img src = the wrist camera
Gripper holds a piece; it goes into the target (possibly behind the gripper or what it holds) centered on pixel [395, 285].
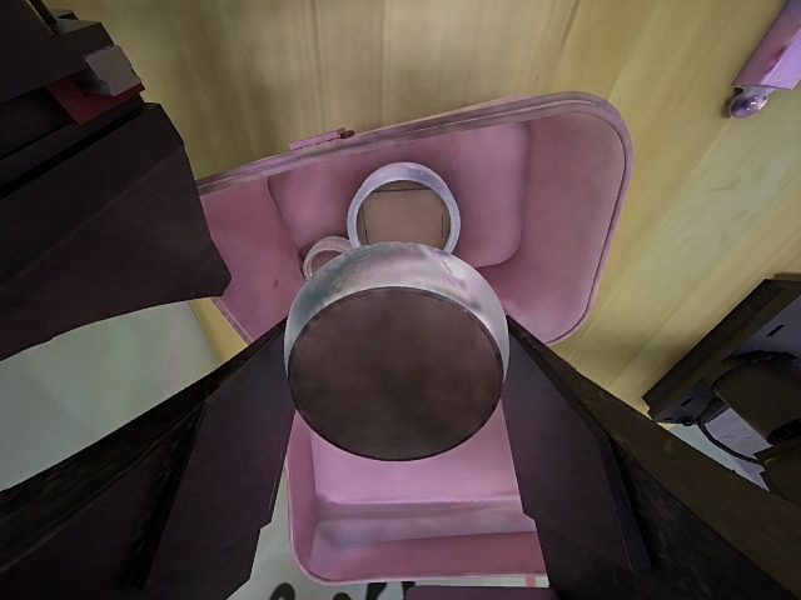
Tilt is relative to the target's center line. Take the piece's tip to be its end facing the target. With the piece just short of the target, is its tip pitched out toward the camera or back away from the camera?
Back away from the camera
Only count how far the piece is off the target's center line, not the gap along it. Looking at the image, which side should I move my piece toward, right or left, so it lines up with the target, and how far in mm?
Left, 2 mm
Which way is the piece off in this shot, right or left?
It's off to the right.
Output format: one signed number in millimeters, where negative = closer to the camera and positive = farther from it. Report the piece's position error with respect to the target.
-1
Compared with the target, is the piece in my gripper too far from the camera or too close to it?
It's too close to the camera.
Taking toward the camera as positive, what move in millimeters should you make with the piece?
-1 mm
